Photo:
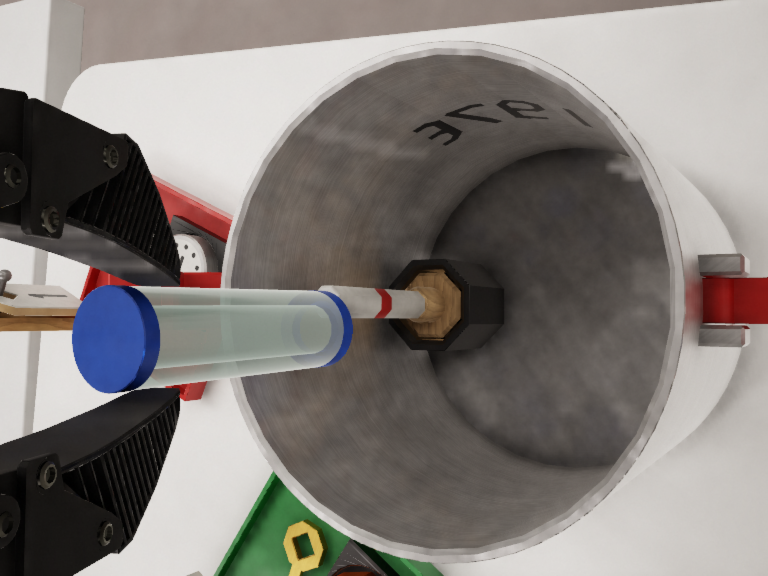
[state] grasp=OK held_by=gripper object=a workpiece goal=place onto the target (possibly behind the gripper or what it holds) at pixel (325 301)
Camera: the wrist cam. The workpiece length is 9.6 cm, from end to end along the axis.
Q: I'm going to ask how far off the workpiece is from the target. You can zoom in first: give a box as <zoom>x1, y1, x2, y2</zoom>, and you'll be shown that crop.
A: <zoom>210, 260, 360, 410</zoom>
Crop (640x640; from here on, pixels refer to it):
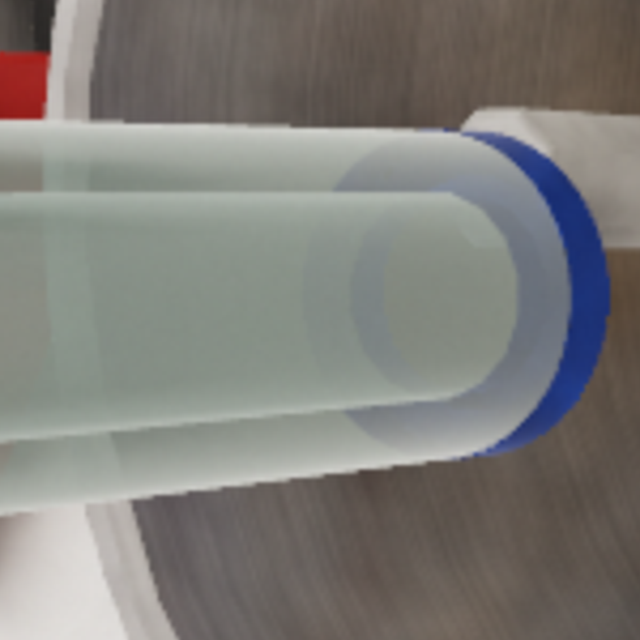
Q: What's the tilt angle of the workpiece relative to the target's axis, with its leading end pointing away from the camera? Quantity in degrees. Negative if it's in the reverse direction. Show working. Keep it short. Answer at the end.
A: Leading end at (474, 292)
50 mm back along its center line: (78, 312)
If it were straight, that would be at (71, 299)
The difference has a component of 7.3 px toward the camera
At about 10.31 px/mm, that's 7.3 / 10.31 = 0.7 mm
Its back end leans asin(0.7 / 50) = 1° that way, so its leading end points away from the camera
Answer: 1
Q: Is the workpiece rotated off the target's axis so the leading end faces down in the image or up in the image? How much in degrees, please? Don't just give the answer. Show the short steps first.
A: Leading end at (474, 292)
50 mm back along its center line: (78, 312)
If it were straight, that would be at (71, 299)
The difference has a component of 13.0 px down in the image
At about 13.76 px/mm, that's 13.0 / 13.76 = 0.9 mm
Its back end leans asin(0.9 / 50) = 1° that way, so its leading end points up in the image
Answer: 1° up
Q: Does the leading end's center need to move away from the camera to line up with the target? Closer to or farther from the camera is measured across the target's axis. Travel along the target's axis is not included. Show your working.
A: Leading end at (474, 292), target at (493, 178)
Gap along the axis ≈ 1.2 mm
Pushed straight on, it lands at (482, 292)
Its miss has a component of 9.2 px away from the camera
Scale that way ≈ 9.44 px/mm
Offset = 9.2 / 9.44 = 1.0 mm
Answer: no
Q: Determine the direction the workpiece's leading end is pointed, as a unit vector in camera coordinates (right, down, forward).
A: [0.50, 0.02, 0.86]
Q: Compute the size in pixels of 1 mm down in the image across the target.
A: 11.6
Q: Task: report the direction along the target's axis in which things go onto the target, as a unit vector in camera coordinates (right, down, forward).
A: [0.52, 0.04, 0.86]
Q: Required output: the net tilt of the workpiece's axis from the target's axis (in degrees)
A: 1
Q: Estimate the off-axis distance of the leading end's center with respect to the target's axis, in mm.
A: 10.0
